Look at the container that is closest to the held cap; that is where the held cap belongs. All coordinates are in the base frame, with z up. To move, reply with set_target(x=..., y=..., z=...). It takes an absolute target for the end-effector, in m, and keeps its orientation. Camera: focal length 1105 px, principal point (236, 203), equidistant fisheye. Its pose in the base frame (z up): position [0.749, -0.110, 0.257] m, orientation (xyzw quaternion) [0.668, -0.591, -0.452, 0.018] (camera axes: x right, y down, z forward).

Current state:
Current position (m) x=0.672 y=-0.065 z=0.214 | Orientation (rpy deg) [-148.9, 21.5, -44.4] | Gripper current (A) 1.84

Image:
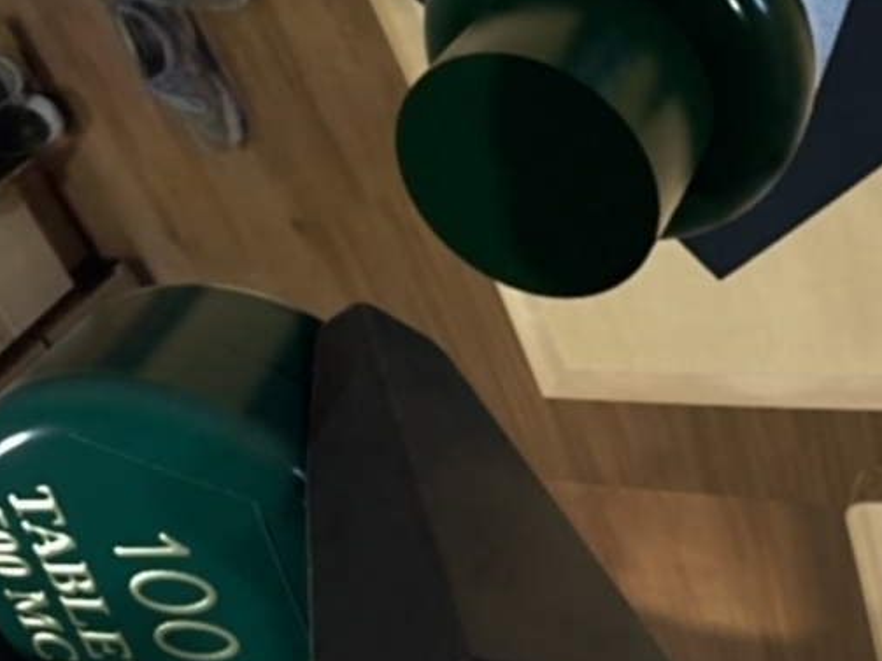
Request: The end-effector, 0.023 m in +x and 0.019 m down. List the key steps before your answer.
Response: Now at x=0.672 y=-0.065 z=0.214
Move by x=0.023 y=0.000 z=-0.019
x: 0.672 + 0.023 = 0.695
y: -0.065 + 0.000 = -0.065
z: 0.214 - 0.019 = 0.195
Answer: set_target(x=0.695, y=-0.065, z=0.195)
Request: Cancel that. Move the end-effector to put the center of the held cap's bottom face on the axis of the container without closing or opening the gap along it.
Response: set_target(x=0.679, y=-0.072, z=0.214)
